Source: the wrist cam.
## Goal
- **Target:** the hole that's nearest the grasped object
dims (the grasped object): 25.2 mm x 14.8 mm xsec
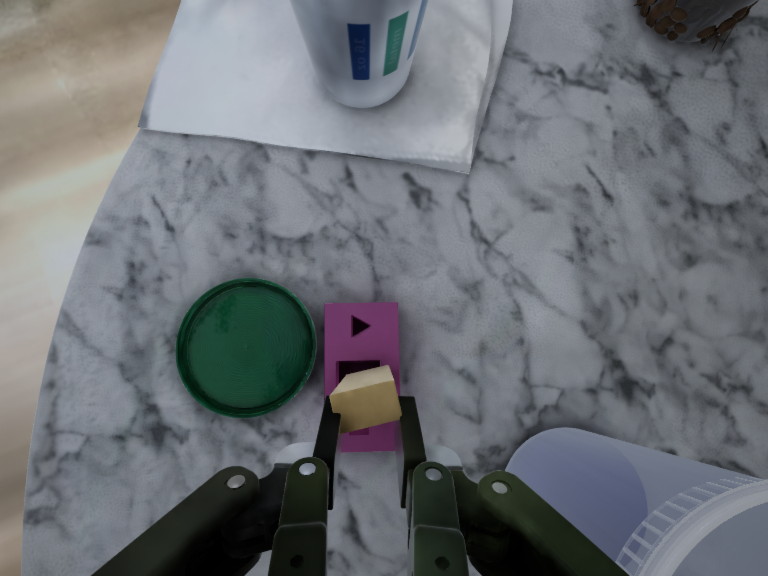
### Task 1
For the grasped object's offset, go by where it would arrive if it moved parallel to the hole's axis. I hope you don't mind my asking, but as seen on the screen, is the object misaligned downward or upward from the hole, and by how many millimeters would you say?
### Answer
Downward, 4 mm

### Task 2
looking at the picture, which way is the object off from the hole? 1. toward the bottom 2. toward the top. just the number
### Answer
1

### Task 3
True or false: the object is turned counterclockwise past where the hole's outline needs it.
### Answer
True

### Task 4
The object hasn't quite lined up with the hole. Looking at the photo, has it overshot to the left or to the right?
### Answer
It has overshot to the right.

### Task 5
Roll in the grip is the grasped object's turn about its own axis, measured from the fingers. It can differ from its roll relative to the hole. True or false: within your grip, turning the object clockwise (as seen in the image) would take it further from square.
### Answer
False
